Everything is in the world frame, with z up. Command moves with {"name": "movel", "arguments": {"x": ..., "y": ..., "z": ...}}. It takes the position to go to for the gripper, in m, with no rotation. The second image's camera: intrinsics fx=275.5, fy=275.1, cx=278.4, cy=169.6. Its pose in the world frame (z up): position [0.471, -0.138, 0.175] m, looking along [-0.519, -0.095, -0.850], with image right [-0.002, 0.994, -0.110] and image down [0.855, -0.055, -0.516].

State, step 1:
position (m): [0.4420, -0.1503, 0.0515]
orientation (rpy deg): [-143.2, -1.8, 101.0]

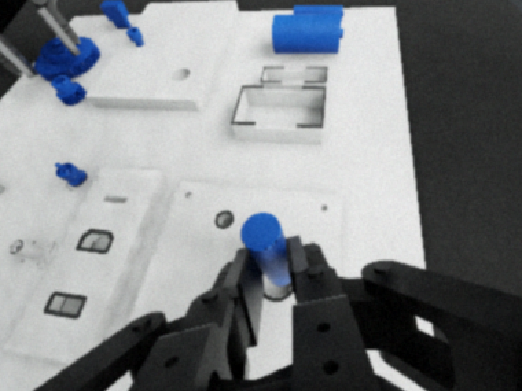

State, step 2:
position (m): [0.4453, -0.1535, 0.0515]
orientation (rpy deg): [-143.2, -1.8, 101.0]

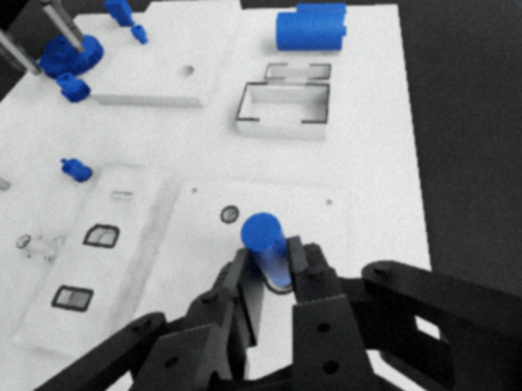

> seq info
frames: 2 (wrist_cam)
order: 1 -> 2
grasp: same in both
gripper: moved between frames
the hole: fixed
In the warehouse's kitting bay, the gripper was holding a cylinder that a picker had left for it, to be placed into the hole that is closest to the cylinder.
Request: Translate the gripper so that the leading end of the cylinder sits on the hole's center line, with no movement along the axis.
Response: {"name": "movel", "arguments": {"x": 0.4451, "y": -0.1537, "z": 0.0515}}
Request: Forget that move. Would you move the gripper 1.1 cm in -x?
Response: {"name": "movel", "arguments": {"x": 0.4343, "y": -0.1535, "z": 0.0515}}
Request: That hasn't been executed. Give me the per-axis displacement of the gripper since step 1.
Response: [0.0033, -0.0032, 0.0000]
